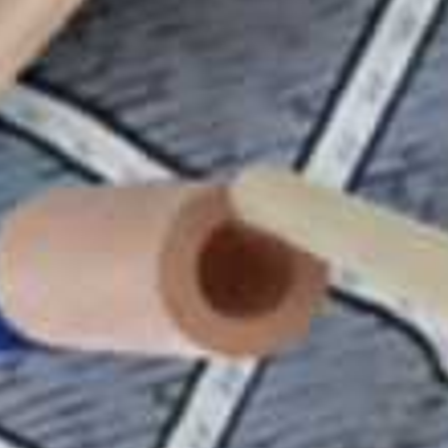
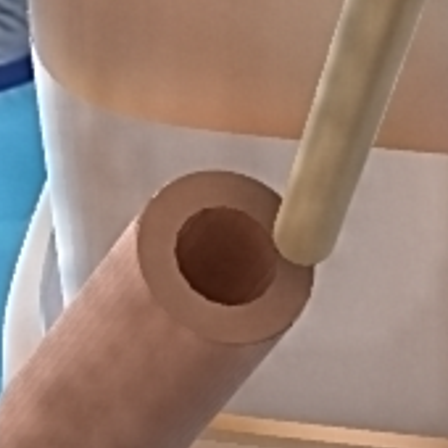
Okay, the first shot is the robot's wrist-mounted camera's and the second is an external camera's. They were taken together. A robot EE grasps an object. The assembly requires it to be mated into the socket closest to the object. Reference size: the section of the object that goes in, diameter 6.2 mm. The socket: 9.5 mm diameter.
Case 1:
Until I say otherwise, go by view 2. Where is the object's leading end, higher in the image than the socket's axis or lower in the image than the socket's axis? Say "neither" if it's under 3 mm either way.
neither
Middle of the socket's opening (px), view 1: (246, 269)
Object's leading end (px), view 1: (257, 191)
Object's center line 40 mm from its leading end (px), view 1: (423, 265)
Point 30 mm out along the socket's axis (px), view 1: (390, 270)
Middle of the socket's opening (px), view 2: (226, 256)
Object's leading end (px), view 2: (303, 240)
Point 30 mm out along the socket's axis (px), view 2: (333, 123)
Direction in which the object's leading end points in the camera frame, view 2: [-0.17, 0.40, 0.90]
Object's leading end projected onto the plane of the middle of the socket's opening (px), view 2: (300, 244)
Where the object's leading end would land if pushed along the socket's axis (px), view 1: (253, 191)
